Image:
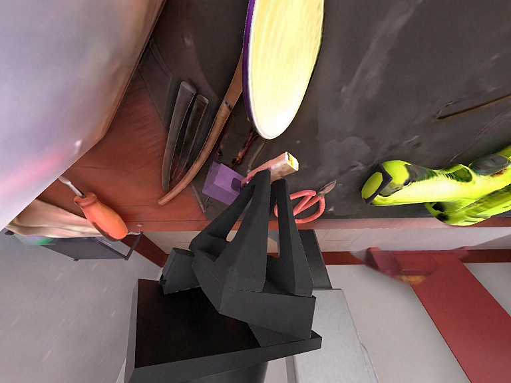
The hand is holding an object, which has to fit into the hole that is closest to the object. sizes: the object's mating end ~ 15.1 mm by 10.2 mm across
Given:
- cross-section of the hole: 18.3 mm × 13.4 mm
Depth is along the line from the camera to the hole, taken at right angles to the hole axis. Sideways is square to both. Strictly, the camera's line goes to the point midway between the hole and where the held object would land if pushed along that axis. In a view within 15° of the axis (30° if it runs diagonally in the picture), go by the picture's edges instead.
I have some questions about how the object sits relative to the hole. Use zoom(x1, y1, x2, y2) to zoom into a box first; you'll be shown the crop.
zoom(190, 120, 290, 220)
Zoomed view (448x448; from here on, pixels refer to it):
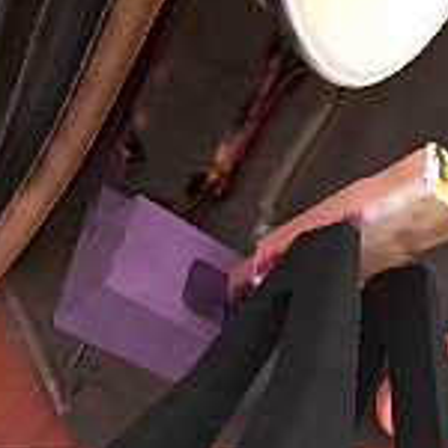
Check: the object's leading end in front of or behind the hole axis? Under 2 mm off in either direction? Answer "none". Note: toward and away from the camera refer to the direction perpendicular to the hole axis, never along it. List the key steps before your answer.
Leading end at (248, 290), hole at (220, 297)
Gap along the axis ≈ 1.6 mm
Pushed straight in, it lands at (244, 293)
Its miss has a component of 23.2 px away from the viewer
Scale that way ≈ 3.34 px/mm
Offset = 23.2 / 3.34 = 6.9 mm
Answer: behind
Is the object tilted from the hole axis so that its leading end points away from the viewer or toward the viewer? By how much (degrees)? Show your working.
If it were straight, the object would be seen about 42° from end-on
It's seen about 41° from end-on
Its rear end leans 42 - 41 = 1° toward the viewer, so its leading end points away from the viewer
Answer: away, 1°
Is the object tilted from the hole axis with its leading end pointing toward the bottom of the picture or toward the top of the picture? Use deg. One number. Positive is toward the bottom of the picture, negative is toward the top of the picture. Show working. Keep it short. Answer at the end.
Leading end at (248, 290)
50 mm back along its center line: (414, 203)
If it were straight, that would be at (415, 199)
The difference has a component of 3.9 px toward the bottom of the picture
At about 5.68 px/mm, that's 3.9 / 5.68 = 0.7 mm
Its rear end leans asin(0.7 / 50) = 1° that way, so its leading end points toward the top of the picture
Answer: -1
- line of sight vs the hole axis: 40°
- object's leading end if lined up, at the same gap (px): (224, 295)
